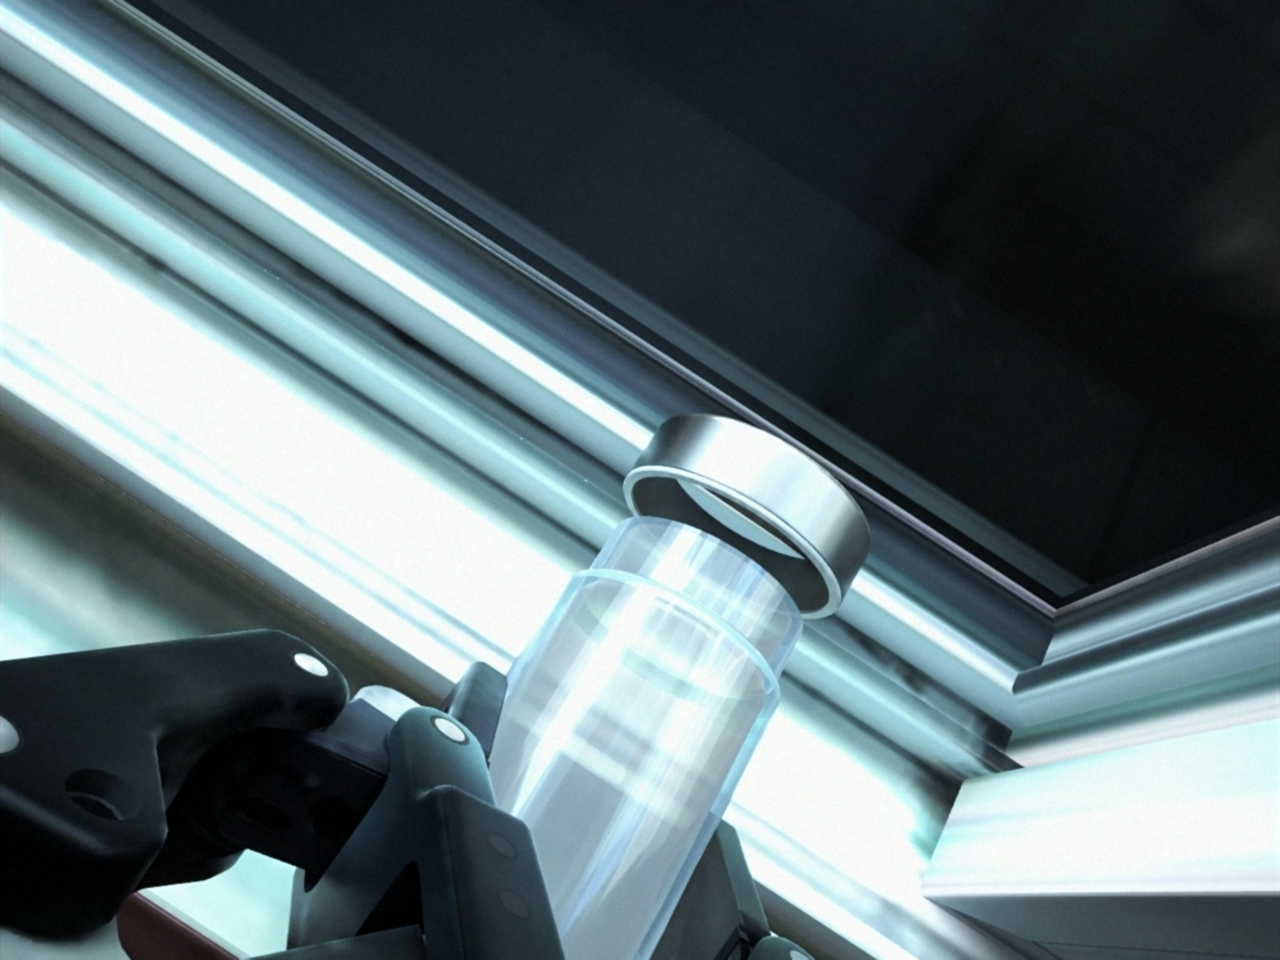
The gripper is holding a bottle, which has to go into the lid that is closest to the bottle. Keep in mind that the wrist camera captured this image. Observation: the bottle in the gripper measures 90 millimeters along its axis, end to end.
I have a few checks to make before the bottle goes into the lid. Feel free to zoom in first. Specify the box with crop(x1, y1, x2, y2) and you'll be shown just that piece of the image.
crop(480, 300, 1100, 920)
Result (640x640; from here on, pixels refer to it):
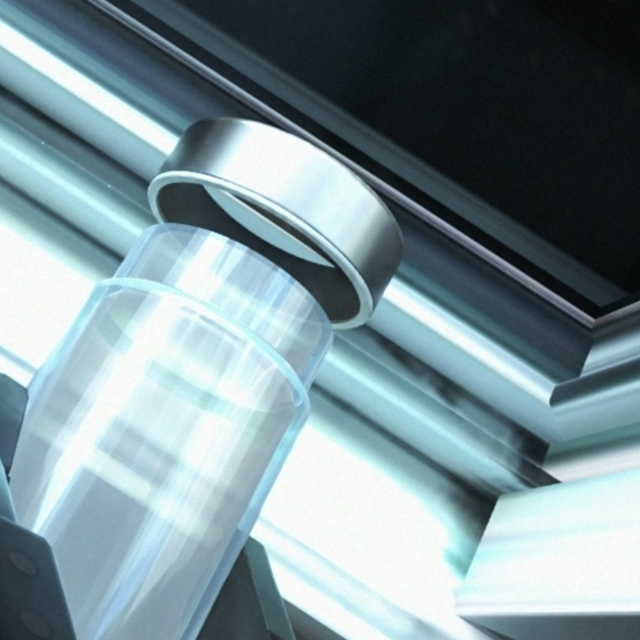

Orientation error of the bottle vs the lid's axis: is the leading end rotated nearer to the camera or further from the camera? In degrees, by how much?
5° further

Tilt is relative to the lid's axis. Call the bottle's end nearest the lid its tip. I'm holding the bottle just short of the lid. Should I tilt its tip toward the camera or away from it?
Toward the camera.

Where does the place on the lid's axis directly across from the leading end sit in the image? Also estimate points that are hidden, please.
(237, 283)

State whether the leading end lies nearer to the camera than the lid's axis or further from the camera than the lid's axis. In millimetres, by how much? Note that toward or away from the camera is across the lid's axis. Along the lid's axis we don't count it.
5 mm further

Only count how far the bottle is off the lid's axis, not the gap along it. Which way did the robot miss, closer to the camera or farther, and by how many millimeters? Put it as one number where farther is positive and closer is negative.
+5 mm

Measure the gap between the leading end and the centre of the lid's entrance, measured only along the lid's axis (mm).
6

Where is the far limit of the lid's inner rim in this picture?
(235, 287)

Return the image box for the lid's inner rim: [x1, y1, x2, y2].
[155, 181, 360, 323]

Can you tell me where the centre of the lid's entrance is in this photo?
(255, 255)

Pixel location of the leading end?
(233, 292)

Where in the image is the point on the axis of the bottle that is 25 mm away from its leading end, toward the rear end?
(164, 412)

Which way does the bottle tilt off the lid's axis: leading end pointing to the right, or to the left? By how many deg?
1° left

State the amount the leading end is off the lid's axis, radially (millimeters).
5
